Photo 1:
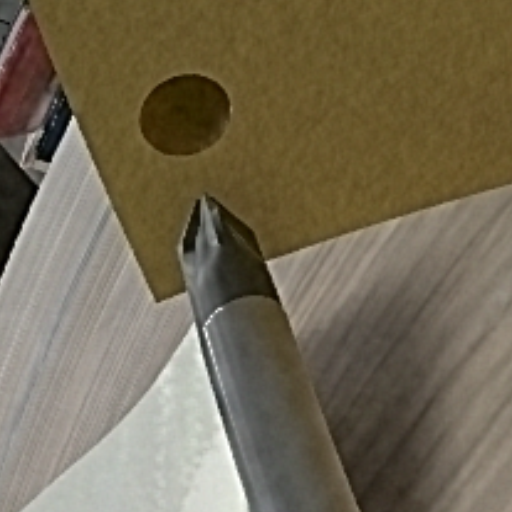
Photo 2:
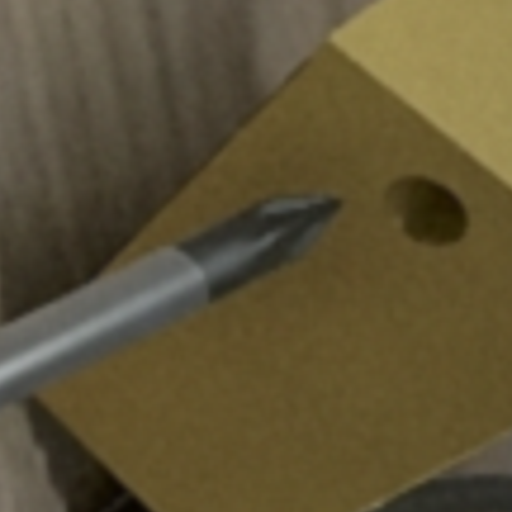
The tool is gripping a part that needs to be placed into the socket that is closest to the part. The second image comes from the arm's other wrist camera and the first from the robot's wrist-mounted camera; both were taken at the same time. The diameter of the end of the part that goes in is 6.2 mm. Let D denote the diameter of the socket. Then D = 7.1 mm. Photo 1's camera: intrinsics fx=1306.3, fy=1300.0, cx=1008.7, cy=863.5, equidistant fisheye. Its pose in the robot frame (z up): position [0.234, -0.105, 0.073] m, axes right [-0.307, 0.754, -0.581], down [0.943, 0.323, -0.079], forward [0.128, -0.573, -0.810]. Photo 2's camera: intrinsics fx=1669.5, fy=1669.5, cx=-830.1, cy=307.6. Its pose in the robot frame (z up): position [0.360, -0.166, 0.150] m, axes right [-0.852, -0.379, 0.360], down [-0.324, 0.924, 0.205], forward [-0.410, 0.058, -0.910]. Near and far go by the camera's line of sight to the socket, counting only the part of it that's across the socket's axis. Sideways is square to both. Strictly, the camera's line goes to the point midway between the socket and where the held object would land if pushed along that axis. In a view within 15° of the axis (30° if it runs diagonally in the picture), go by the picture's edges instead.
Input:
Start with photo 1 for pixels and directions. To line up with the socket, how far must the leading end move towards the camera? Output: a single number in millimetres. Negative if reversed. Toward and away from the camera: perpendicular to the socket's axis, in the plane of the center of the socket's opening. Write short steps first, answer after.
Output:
Photo 1: leading end at (204, 199), socket at (185, 115)
Photo 2: leading end at (336, 201), socket at (424, 211)
Let g be the gap along the axis, d the offset away from photo 1's camera, and s the offset to the right in photo 1
s ≈ 2.0 mm
In photo 1 it looks 6.3 mm out along the axis: 0.45 g + 0.89 d - 0.02 s = 6.3
In photo 2 it looks 3.8 mm out along the axis: 0.73 g - 0.25 d + 0.64 s = 3.8
Solving: g = 5.0 mm, d = 4.6 mm
=> 4.6

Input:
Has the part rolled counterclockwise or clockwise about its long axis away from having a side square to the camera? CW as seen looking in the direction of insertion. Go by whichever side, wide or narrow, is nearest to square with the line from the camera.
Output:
Counterclockwise

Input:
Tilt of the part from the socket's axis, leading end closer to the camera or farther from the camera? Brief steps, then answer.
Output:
Leading end at (204, 199)
20 mm back along its center line: (260, 378)
If it were straight, that would be at (199, 361)
The difference has a component of 25.7 px farther from the camera
At about 12.45 px/mm, that's 25.7 / 12.45 = 2.1 mm
Its back end leans asin(2.1 / 20) = 6° that way, so its leading end points closer to the camera
=> Closer

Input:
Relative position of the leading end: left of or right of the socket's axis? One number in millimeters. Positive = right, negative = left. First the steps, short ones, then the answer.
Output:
Leading end at (204, 199), socket at (185, 115)
Gap along the axis ≈ 5.1 mm
Pushed straight in, it lands at (206, 166)
Its miss has a component of 26.0 px right
Scale that way ≈ 12.85 px/mm
Offset = 26.0 / 12.85 = 2.0 mm
=> 2.0

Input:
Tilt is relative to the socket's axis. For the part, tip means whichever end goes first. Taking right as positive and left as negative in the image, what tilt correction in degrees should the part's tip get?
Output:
12°
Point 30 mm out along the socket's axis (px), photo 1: (167, 353)
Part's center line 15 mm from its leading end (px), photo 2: (184, 277)
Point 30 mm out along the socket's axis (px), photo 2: (183, 394)
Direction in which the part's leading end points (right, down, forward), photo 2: [0.89, -0.45, 0.00]
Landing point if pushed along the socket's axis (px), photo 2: (375, 172)

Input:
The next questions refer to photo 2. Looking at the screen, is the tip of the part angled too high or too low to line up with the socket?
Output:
Too low

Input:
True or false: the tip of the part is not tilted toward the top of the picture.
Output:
True
